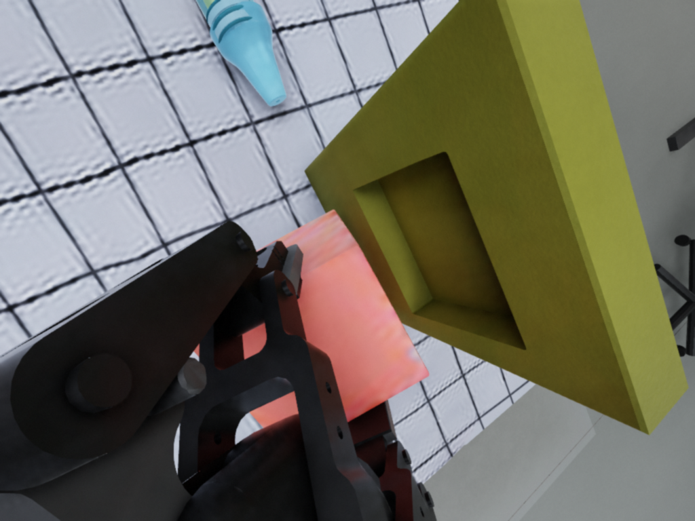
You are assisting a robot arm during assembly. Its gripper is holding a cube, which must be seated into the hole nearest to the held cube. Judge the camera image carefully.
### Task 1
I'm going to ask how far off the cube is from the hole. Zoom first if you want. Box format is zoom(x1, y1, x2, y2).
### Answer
zoom(150, 50, 580, 480)
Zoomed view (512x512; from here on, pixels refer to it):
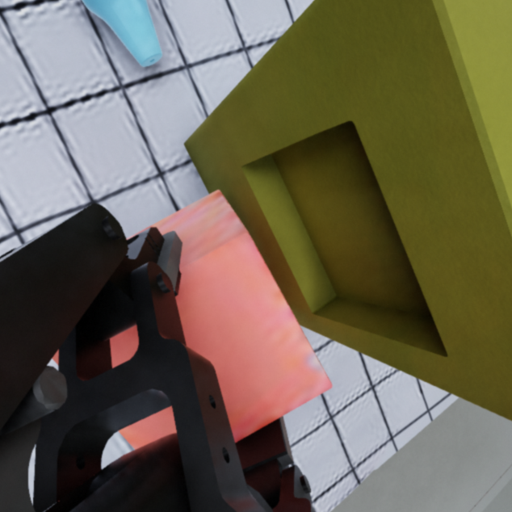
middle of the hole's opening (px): (325, 245)
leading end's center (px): (270, 277)
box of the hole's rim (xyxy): [240, 114, 451, 364]
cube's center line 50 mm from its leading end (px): (166, 335)
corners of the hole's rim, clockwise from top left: (240, 167), (350, 114), (451, 364), (311, 312)
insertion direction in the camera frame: [0.82, -0.49, 0.29]
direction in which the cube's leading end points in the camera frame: [0.87, -0.49, -0.01]
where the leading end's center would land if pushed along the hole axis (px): (295, 261)
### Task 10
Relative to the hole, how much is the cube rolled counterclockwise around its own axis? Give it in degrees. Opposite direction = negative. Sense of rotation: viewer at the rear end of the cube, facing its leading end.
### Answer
-9
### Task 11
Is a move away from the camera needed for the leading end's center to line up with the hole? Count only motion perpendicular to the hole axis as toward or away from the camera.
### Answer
no
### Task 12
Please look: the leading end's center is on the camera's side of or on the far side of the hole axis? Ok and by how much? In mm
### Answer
far side, 29 mm
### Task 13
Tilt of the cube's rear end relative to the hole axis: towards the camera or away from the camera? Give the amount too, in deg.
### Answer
away, 17°
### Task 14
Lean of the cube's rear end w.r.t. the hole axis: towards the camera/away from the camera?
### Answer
away
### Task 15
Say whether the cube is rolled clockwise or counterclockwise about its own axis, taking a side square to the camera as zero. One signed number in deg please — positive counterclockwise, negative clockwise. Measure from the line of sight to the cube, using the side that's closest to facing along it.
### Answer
-27
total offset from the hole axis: 29 mm
